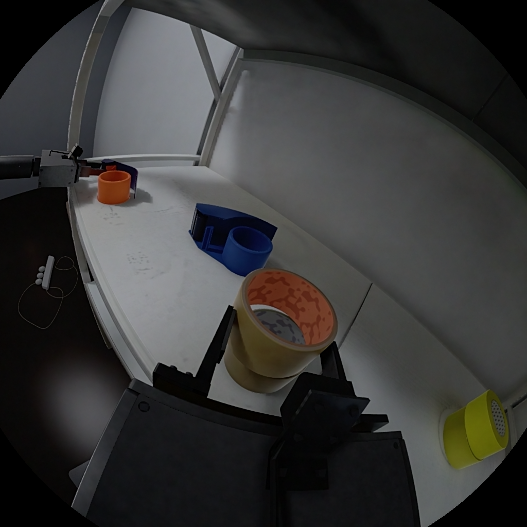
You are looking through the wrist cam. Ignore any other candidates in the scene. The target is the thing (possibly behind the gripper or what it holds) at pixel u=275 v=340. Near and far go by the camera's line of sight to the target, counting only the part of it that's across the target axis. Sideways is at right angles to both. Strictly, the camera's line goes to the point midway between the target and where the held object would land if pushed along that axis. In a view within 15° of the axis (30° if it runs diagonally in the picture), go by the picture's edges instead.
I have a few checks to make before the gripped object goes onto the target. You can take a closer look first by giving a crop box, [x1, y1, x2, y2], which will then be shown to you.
[160, 270, 360, 470]
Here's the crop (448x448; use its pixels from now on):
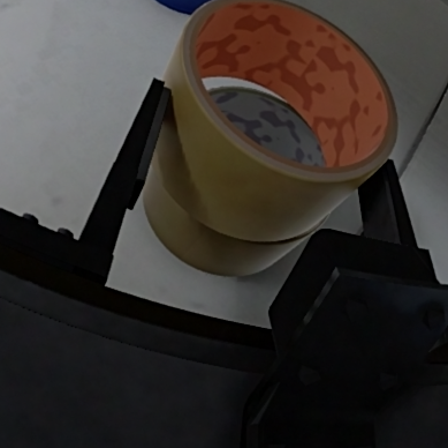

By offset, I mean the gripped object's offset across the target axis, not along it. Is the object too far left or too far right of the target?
left

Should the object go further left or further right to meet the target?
right
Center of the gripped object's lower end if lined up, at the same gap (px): (270, 141)
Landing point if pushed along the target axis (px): (233, 163)
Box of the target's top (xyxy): [166, 85, 339, 244]
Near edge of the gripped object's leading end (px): (189, 216)
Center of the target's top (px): (257, 157)

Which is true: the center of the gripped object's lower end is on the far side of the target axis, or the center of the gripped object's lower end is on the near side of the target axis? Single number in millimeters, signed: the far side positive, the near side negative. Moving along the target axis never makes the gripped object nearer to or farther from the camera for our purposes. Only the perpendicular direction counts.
-10.7

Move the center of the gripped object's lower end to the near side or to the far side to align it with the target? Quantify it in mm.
10.7 mm to the far side
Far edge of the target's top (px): (295, 105)
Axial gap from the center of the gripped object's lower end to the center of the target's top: 14.5 mm
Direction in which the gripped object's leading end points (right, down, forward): [-0.37, 0.75, 0.54]
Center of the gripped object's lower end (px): (246, 146)

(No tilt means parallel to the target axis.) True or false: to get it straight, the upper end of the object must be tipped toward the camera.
True
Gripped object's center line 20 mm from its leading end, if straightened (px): (265, 120)
